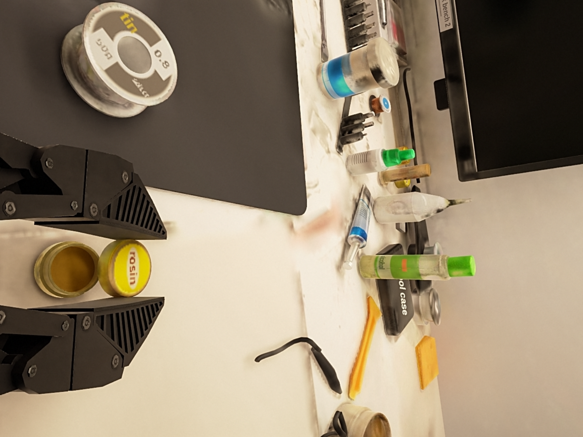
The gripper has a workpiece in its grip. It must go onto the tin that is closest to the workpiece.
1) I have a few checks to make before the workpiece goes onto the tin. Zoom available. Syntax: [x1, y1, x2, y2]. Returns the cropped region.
[10, 170, 170, 330]
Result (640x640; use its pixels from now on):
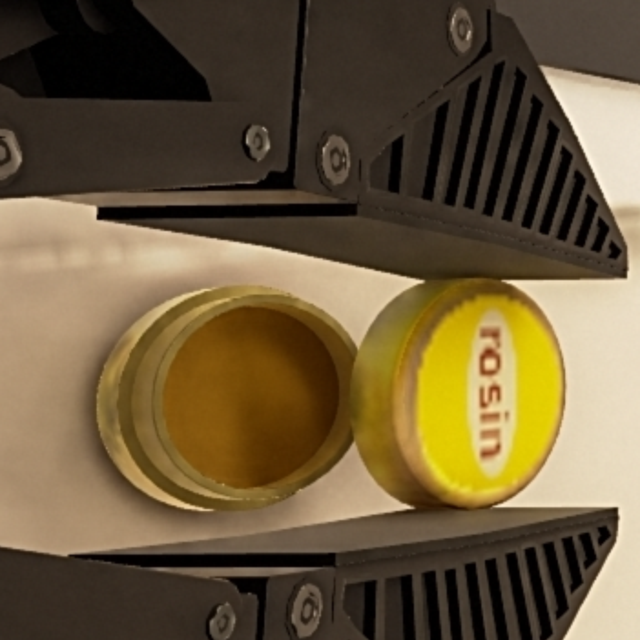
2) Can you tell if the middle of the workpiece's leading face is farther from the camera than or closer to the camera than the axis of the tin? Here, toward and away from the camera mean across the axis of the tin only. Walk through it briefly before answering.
Leading end at [443, 393], tin at [266, 395]
Gap along the axis ≈ 17.8 mm
Pushed straight on, it lands at [376, 396]
Its miss has a component of 110.2 px farther from the camera
Scale that way ≈ 7.63 px/mm
Offset = 110.2 / 7.63 = 14.4 mm
Final answer: farther
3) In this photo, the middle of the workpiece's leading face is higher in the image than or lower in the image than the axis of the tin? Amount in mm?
1.0 mm lower
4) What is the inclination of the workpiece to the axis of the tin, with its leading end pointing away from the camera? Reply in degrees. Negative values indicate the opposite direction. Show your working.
Leading end at [443, 393]
10 mm back along its center line: [503, 392]
If it were straight, that would be at [484, 391]
The difference has a component of 21.7 px farther from the camera
At about 7.33 px/mm, that's 21.7 / 7.33 = 3.0 mm
Its tail end leans asin(3.0 / 10) = 17° that way, so its leading end points closer to the camera
Final answer: -17
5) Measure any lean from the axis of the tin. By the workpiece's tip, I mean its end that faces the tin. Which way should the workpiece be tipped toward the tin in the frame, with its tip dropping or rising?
dropping
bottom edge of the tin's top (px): [265, 500]
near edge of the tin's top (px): [151, 401]
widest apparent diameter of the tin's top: 218 px
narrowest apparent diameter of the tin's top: 201 px
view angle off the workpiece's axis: 46°
